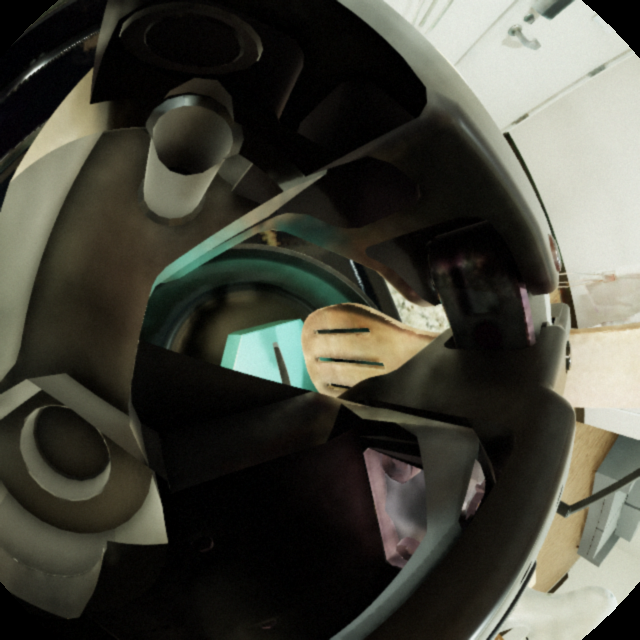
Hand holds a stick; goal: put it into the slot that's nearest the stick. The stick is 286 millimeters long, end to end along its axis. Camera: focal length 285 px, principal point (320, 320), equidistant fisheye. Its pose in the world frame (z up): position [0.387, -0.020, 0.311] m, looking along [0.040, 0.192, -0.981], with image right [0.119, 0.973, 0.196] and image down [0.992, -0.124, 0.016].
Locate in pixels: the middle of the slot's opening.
(286, 382)
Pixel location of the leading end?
(305, 357)
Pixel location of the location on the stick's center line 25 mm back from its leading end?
(331, 359)
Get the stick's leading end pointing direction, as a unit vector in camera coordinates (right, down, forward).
[-0.60, 0.06, 0.80]
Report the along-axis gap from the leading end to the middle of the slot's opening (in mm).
27.9
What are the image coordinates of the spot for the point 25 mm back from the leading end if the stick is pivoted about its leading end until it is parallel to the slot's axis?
(331, 360)
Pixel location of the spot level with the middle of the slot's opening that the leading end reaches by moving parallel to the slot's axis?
(282, 354)
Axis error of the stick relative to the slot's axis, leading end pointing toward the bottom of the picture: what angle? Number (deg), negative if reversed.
1
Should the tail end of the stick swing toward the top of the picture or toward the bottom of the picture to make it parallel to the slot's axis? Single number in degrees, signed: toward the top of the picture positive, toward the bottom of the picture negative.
-1
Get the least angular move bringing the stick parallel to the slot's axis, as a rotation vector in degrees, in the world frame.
[0, 1, -1]
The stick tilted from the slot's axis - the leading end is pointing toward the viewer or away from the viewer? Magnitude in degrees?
0 degrees
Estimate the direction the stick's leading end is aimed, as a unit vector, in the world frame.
[0.02, -0.44, -0.90]
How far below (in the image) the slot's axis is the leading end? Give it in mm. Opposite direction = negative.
-18.4
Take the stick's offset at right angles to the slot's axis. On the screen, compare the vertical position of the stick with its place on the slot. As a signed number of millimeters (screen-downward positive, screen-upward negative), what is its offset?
-18.4 mm
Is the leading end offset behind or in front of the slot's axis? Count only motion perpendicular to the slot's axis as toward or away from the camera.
In front
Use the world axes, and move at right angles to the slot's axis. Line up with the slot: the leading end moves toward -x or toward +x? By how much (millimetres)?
19.7 mm +x
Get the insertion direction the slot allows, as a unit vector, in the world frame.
[0.00, -0.44, -0.90]
